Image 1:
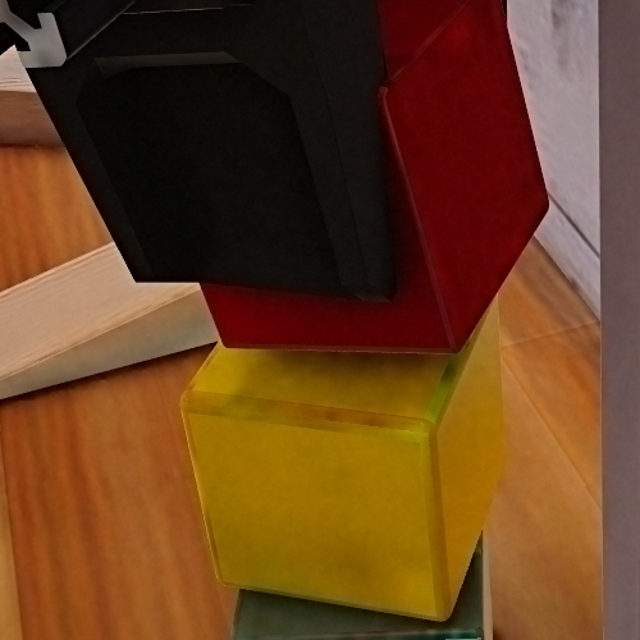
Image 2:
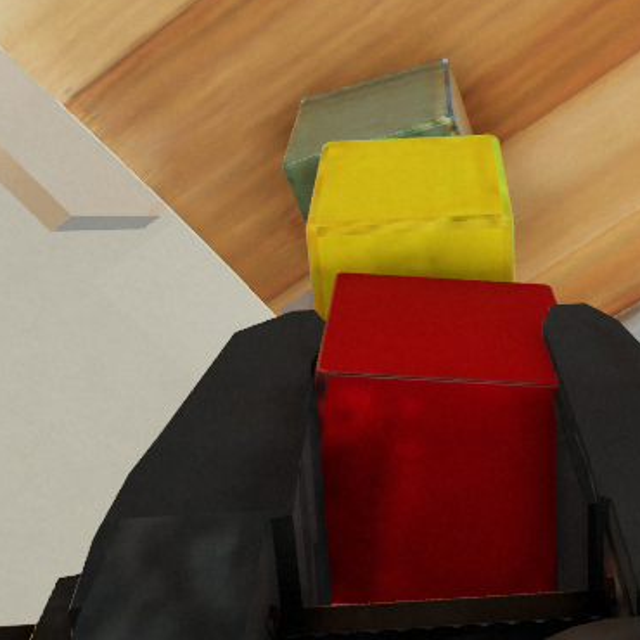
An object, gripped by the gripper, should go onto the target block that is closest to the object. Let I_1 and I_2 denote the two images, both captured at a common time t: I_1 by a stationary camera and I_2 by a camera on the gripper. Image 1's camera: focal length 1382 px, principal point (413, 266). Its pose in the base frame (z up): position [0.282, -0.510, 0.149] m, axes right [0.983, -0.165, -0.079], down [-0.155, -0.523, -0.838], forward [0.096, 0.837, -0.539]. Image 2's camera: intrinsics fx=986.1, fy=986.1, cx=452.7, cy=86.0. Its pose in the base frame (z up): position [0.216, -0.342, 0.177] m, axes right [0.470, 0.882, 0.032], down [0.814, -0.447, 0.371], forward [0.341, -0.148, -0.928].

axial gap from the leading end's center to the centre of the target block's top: 6.4 mm
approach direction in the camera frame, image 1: [0.08, 0.84, 0.54]
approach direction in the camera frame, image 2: [-0.03, -0.37, 0.93]
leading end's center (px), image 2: (436, 372)
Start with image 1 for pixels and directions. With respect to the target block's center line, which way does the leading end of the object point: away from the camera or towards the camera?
towards
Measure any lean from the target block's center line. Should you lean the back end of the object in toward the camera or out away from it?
toward
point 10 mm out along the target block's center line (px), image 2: (414, 356)
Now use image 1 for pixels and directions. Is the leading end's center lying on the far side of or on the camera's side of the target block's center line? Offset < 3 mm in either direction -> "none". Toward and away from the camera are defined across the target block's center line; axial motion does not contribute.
none
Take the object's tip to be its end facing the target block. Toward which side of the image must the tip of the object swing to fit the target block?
Left
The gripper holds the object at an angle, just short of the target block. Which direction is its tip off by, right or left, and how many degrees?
Right, 10 degrees
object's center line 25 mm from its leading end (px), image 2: (439, 476)
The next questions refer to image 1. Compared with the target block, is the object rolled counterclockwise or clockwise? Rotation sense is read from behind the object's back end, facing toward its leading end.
clockwise
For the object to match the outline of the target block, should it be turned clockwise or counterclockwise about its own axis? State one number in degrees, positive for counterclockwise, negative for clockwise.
7
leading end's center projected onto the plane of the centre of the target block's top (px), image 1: (398, 325)
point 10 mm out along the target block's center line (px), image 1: (334, 259)
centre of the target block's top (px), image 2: (414, 312)
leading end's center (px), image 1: (393, 278)
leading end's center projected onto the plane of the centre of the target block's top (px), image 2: (435, 344)
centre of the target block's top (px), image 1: (344, 334)
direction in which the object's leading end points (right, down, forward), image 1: [0.26, 0.84, 0.47]
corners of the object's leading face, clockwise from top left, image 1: (341, 213), (552, 207), (457, 359), (224, 353)
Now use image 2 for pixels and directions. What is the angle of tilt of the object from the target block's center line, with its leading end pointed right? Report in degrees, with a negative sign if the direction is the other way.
0
